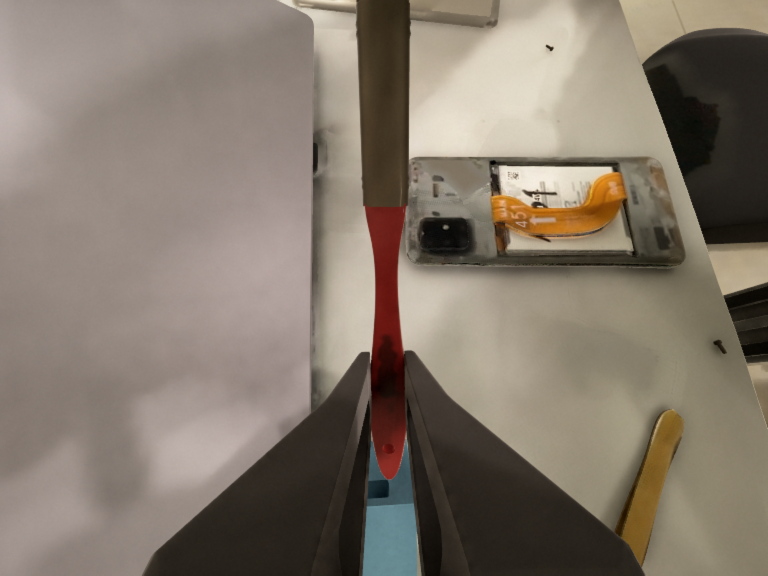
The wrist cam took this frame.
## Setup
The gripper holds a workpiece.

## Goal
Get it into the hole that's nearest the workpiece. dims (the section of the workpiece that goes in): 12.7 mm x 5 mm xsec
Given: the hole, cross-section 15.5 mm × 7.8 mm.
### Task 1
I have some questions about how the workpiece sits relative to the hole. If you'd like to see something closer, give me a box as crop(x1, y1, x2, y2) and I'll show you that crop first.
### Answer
crop(290, 360, 460, 530)
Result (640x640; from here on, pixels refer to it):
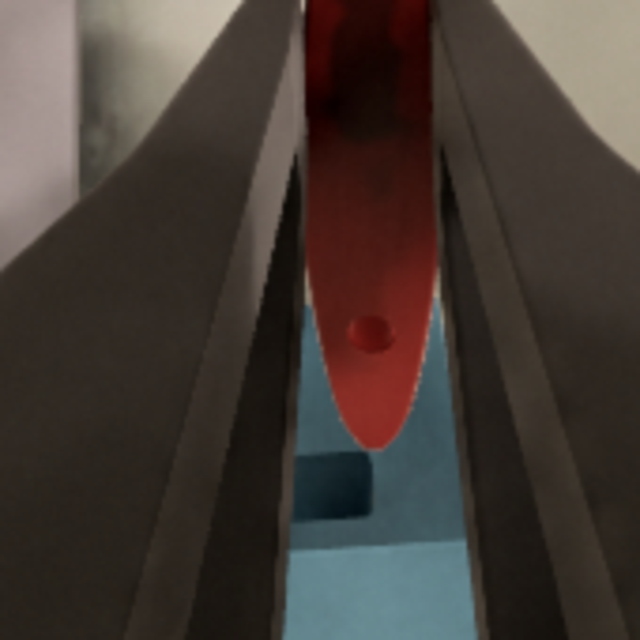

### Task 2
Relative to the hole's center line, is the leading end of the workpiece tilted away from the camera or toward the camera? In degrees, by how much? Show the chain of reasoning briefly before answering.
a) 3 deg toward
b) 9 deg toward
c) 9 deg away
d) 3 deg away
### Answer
If it were straight, the workpiece would be seen about 45° from end-on
It's seen about 42° from end-on
Its tail end leans 45 - 42 = 3° toward the camera, so its leading end points away from the camera
=> d

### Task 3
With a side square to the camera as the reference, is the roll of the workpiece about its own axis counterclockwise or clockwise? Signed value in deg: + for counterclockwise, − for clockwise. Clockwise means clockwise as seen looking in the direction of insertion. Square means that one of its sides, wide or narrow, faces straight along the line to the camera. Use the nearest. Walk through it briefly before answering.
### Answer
Across its leading end, its midline runs from (353, 431) to (396, 433)
Square to the camera, that would run from (353, 433) to (396, 432)
So it's rolled about 4° clockwise
=> -4

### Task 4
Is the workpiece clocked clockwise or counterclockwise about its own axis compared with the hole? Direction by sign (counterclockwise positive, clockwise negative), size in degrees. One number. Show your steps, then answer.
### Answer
Across its leading end, its midline runs from (353, 431) to (396, 433)
Matched to the hole, that would run from (353, 433) to (396, 431)
So it's rolled about 7° clockwise
=> -7
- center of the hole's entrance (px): (294, 487)
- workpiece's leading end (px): (374, 432)
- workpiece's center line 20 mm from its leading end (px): (372, 266)
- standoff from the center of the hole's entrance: 5.7 mm
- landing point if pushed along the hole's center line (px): (376, 479)
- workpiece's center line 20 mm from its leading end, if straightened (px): (369, 259)
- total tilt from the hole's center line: 3 deg
